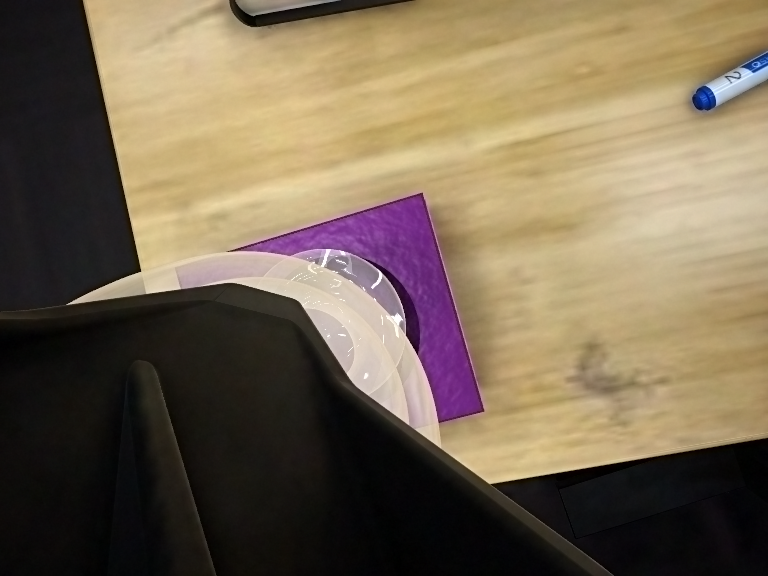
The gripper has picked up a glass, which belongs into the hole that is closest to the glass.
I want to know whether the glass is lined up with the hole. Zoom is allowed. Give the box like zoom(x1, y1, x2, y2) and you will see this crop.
zoom(180, 160, 460, 440)
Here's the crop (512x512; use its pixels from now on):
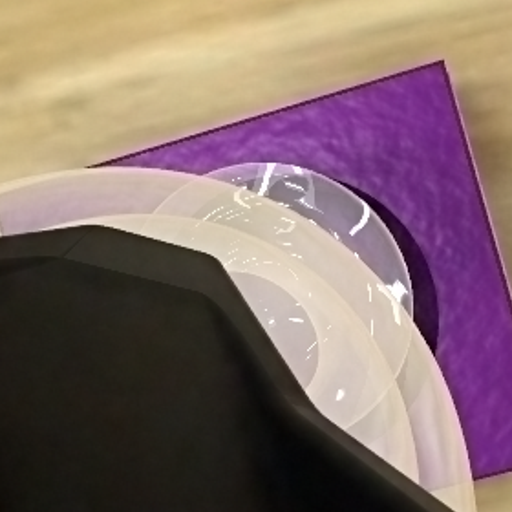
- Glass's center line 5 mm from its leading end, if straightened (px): [263, 307]

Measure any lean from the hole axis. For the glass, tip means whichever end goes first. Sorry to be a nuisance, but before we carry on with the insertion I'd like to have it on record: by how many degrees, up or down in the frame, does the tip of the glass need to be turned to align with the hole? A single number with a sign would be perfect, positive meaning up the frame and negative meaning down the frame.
-12°
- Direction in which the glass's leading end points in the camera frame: [0.11, -0.23, 0.97]

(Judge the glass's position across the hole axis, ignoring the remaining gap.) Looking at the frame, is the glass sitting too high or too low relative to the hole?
Too high

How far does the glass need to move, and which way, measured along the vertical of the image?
3.8 mm toward the bottom
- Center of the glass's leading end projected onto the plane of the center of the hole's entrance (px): [278, 300]
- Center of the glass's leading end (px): [269, 304]
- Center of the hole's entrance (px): [293, 319]
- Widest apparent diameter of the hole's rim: 292 px
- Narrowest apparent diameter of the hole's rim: 284 px

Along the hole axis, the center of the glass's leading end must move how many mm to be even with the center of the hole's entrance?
Unclear when looking along the axis: roughly 0 to 21 mm. A side view would help.
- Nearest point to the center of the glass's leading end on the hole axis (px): [284, 323]
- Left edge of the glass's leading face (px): [129, 303]
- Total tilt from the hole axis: 12°
